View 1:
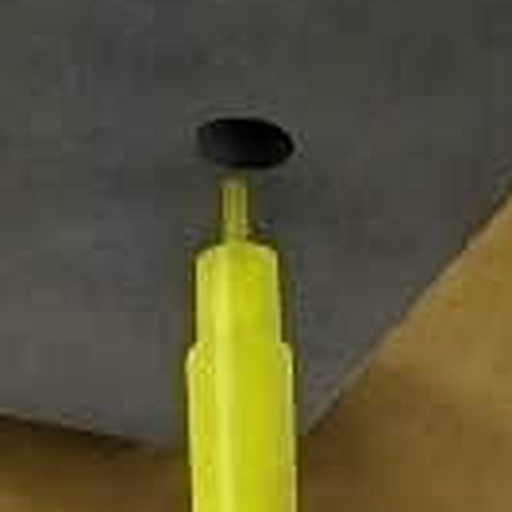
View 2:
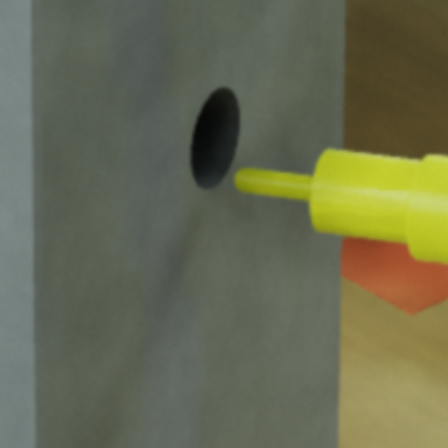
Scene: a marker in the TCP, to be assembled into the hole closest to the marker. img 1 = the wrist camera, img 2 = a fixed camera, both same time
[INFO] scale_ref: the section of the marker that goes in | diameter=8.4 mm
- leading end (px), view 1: x=234, y=180
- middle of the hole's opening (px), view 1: x=242, y=144
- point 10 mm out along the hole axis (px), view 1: x=233, y=228
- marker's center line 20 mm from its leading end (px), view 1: x=239, y=350
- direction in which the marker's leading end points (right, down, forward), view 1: [0.03, -0.94, 0.34]
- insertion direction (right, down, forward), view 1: [0.16, -0.93, 0.33]
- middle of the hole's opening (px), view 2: x=215, y=138
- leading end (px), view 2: x=234, y=178
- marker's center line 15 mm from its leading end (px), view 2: x=374, y=196
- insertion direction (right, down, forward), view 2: [-0.91, -0.17, 0.38]
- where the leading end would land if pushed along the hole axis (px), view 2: x=217, y=175
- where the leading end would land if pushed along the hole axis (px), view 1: x=236, y=164

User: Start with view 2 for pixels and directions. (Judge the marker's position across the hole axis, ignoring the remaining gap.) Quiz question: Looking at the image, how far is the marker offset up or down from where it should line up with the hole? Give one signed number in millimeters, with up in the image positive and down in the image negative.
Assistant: -4 mm

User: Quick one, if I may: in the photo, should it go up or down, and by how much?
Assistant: Up, 4 mm

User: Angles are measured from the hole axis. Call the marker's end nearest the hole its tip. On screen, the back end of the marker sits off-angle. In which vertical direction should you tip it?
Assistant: Down

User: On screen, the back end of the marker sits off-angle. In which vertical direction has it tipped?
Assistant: Up

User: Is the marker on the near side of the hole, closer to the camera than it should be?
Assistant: No

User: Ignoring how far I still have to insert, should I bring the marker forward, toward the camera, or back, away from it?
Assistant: I should bring it forward.

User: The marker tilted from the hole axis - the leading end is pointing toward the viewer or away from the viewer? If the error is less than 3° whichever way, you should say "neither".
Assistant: toward

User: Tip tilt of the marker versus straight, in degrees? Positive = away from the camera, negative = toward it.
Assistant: -6.3°
